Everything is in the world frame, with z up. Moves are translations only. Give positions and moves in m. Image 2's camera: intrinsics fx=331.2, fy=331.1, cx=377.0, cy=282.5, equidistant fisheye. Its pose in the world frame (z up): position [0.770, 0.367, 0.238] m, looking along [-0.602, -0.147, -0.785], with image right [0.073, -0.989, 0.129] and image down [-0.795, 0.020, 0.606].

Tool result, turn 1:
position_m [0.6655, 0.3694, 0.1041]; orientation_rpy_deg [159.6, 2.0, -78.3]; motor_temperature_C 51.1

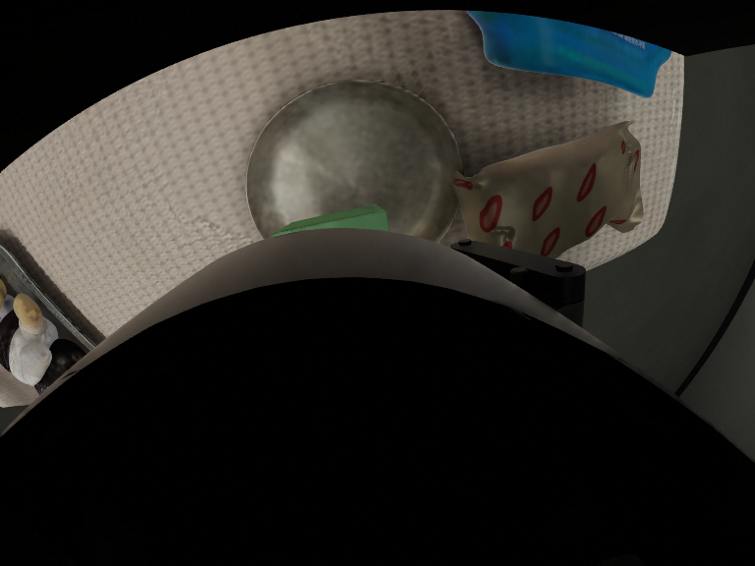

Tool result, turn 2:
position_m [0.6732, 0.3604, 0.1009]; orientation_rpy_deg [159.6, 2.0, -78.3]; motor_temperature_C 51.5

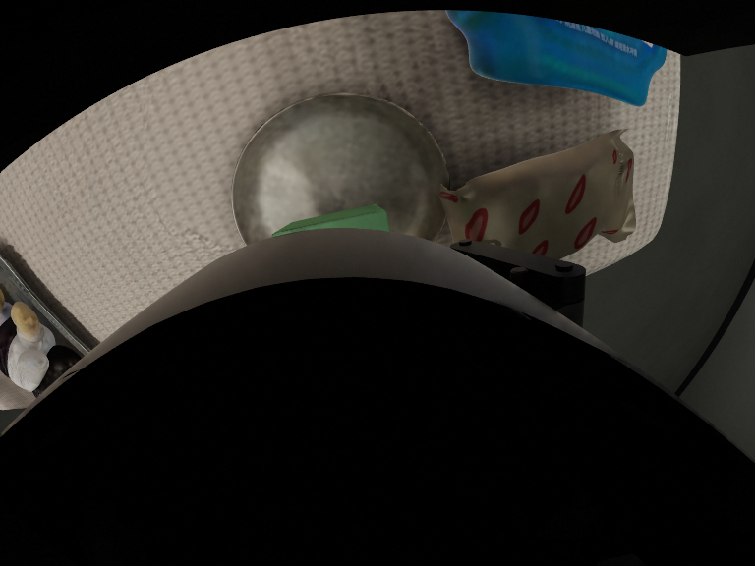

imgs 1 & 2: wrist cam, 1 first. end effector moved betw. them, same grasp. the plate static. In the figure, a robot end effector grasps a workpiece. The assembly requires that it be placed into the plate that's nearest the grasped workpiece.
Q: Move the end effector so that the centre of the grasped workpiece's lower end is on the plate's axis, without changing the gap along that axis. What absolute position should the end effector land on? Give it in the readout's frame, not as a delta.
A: [0.6921, 0.3594, 0.1009]

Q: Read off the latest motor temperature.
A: 51.5 C

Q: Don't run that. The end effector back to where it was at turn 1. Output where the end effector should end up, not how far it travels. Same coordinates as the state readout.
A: [0.6655, 0.3694, 0.1041]
